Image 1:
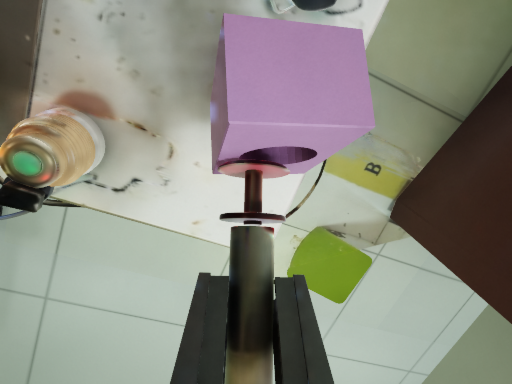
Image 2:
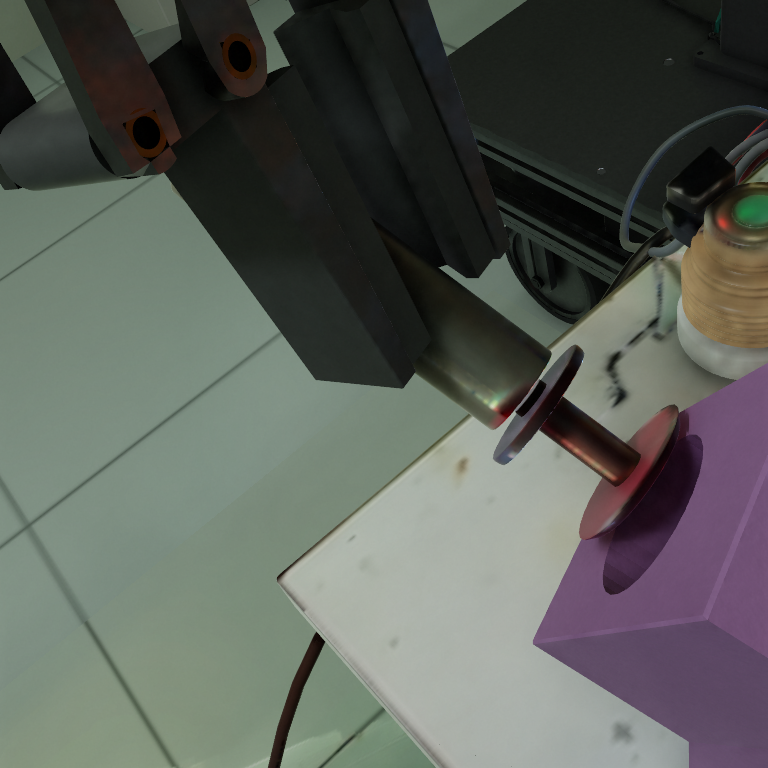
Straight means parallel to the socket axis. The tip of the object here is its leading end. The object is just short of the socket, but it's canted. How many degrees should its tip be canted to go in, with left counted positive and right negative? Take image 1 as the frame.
+5°
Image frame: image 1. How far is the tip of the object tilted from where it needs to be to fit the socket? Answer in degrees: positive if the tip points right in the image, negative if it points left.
+5°
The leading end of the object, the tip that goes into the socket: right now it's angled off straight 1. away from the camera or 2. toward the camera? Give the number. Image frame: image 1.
1
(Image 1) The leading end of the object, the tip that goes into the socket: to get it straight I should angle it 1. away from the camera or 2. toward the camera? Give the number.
2
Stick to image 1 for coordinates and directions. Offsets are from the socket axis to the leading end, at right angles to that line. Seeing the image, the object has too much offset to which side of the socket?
The left
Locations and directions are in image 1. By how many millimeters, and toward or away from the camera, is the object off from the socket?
6.9 mm away from the camera.
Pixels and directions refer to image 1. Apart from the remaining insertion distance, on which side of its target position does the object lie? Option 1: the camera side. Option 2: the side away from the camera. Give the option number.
2
